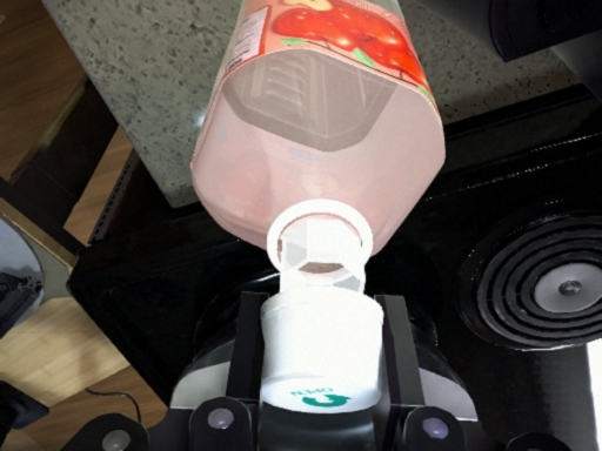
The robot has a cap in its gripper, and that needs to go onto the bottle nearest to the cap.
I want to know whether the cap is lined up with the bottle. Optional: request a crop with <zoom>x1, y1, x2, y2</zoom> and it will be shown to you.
<zoom>180, 160, 460, 440</zoom>
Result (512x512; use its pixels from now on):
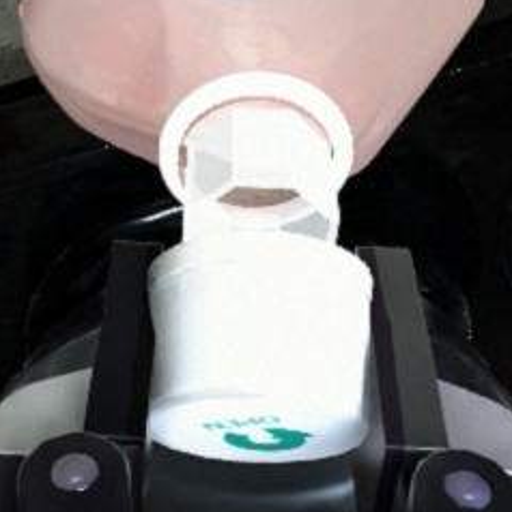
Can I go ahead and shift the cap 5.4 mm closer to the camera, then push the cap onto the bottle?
Not yet. That move goes the wrong way. Tilt the cap's back end 19 degrees closer to the camera, pivoting on its leading end. Move the cap 5.4 mm farther from the camera. Then slide it straight on.
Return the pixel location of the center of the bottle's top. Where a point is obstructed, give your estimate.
(259,238)
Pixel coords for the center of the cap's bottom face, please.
(259,280)
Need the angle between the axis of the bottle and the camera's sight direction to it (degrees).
44
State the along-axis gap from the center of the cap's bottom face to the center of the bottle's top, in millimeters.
13.9
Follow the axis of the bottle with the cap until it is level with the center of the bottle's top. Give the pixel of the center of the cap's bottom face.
(258,212)
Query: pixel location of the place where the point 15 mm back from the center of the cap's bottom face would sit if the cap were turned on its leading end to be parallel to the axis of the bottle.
(261,365)
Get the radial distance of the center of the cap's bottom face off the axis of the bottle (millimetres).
5.4
